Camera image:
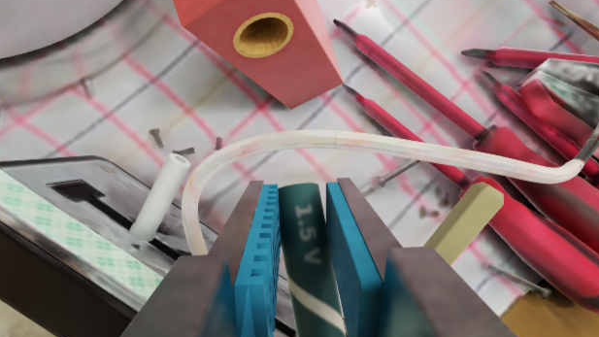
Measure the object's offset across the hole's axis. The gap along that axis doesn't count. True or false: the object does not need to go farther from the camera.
False

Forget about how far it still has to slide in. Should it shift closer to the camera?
No

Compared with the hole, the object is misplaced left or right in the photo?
Left

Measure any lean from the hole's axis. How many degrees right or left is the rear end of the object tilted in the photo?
8° left.

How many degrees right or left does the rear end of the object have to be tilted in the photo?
8° right.
